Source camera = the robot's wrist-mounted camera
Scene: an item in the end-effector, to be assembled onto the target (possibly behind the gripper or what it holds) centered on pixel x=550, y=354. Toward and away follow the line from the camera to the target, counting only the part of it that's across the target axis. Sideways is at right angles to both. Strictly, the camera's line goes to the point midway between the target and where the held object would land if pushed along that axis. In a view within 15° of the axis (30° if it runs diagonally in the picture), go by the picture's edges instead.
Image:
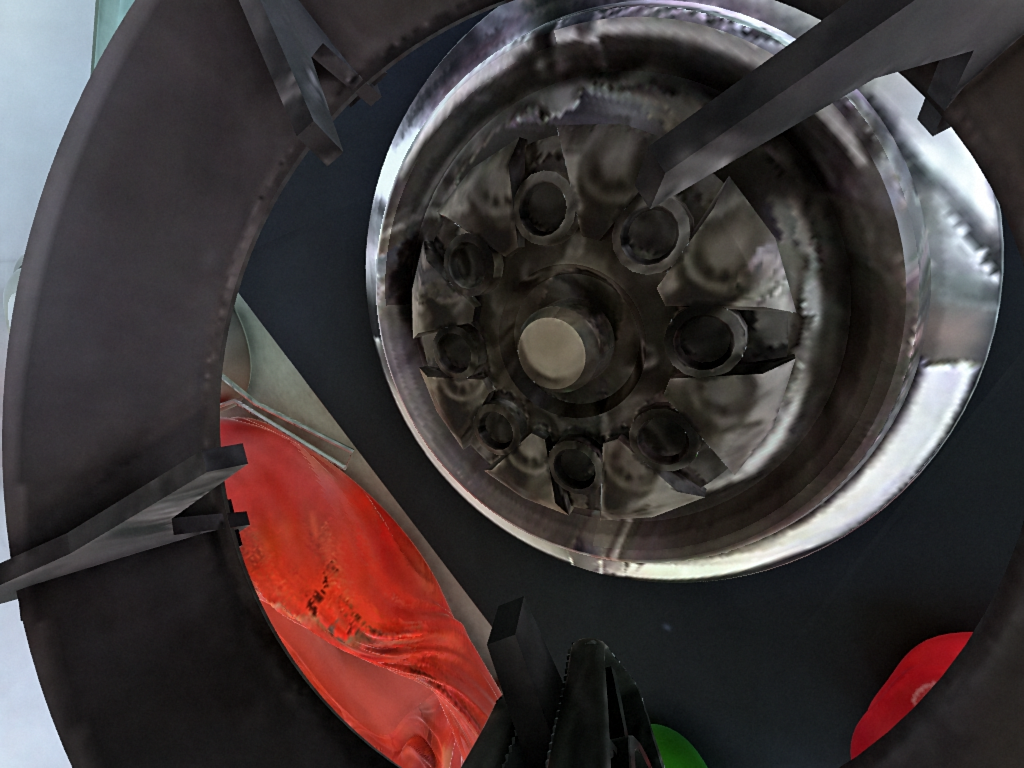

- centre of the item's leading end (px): (502, 374)
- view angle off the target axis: 28 deg
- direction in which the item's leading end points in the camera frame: [0.38, 0.10, 0.92]
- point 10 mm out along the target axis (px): (538, 361)
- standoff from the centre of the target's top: 40.5 mm
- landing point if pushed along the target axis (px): (560, 341)
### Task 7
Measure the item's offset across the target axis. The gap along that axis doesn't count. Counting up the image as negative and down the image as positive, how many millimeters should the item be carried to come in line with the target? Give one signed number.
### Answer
+2.1 mm
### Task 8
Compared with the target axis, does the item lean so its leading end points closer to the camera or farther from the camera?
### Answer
farther
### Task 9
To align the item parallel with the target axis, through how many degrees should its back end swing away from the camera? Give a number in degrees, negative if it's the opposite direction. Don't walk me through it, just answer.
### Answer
+17
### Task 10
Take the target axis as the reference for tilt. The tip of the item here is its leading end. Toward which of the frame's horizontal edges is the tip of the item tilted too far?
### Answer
Toward the bottom edge
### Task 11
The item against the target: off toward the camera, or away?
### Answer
toward the camera
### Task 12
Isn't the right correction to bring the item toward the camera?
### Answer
No
